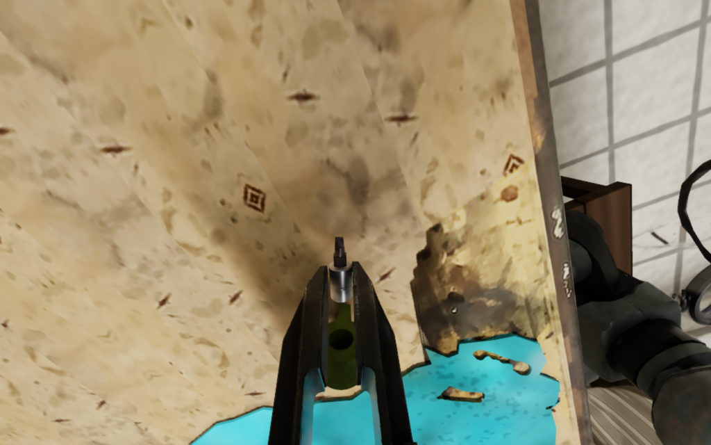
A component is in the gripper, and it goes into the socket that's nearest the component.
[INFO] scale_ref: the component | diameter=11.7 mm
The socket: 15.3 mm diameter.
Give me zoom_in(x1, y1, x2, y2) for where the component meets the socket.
zoom_in(250, 220, 450, 420)
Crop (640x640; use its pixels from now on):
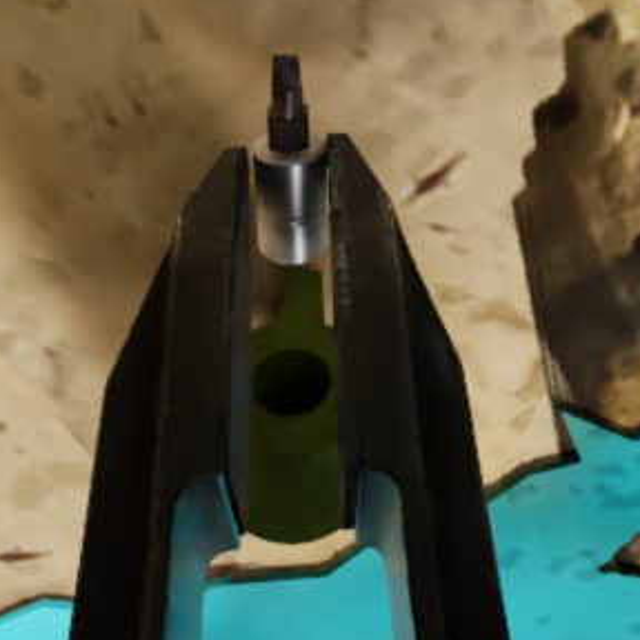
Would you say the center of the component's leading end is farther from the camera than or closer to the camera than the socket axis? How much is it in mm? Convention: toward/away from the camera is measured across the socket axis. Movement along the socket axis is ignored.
Closer, 3.1 mm
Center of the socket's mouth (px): (291, 380)
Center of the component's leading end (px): (293, 244)
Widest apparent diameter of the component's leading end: 70 px
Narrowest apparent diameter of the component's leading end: 44 px
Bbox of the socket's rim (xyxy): [250, 349, 331, 415]
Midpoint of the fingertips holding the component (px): (289, 146)
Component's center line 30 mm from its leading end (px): (286, 84)
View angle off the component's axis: 52°
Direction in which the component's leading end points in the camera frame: [0.02, 0.93, 0.35]
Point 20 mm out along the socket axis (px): (286, 297)
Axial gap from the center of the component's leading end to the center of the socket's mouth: 33.9 mm
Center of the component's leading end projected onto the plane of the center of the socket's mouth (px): (301, 393)
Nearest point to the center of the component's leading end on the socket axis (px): (282, 233)
